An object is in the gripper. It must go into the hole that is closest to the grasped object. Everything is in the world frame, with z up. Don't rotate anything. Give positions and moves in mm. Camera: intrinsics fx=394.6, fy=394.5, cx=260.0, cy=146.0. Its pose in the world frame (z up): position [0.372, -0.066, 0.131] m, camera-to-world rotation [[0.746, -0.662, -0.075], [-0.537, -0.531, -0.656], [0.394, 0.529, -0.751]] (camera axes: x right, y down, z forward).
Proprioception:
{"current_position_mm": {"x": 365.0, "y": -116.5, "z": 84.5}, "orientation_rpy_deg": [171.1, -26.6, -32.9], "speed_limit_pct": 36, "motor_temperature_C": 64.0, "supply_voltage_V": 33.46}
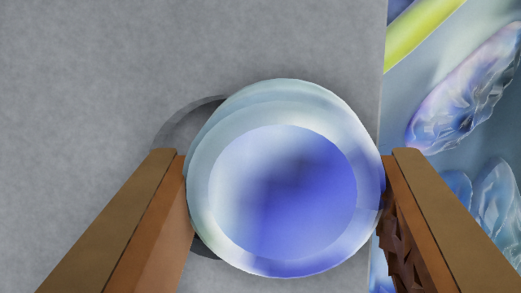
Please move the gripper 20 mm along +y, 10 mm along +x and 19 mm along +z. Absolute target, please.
{"x": 375.0, "y": -96.5, "z": 103.5}
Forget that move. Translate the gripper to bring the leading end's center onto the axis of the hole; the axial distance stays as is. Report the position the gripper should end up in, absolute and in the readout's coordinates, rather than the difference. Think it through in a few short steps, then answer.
Now at {"x": 365.0, "y": -116.5, "z": 84.5}
Move by {"x": -10.6, "y": 3.7, "z": -3.4}
x: 365.0 - 10.6 = 354.4
y: -116.5 + 3.7 = -112.8
z: 84.5 - 3.4 = 81.1
So: {"x": 354.4, "y": -112.8, "z": 81.1}
